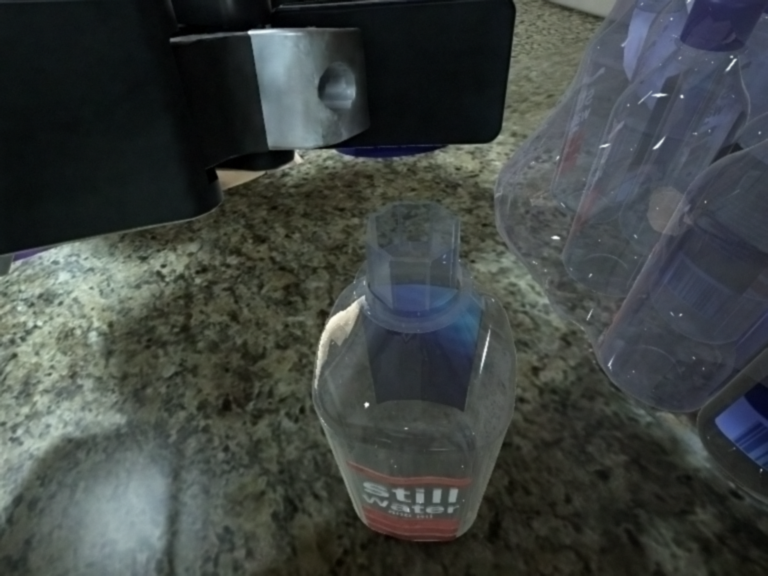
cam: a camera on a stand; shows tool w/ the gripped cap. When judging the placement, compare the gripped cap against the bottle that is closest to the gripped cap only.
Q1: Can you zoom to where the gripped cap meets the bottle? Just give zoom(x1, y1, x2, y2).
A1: zoom(260, 40, 510, 290)
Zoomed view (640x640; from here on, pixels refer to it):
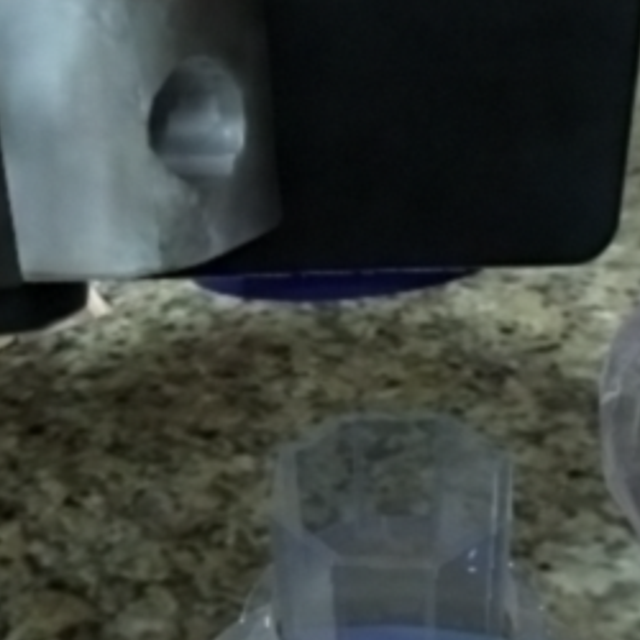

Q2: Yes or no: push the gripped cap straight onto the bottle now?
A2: No. Tilt the gripped cap's upper end 15 degrees nearer to the camera, pivoting on its bottom. Shift the gripped cap 3.5 mm to the right and 10.5 mm nearer to the camera. Then slide it straight on.
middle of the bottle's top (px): (392,482)
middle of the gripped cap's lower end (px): (346,251)
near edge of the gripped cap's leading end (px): (343,301)
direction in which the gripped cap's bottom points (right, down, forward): [0.08, 0.83, 0.55]
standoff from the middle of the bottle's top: 17.7 mm
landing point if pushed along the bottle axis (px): (354,414)
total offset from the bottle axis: 11.1 mm
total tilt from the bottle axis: 15 degrees
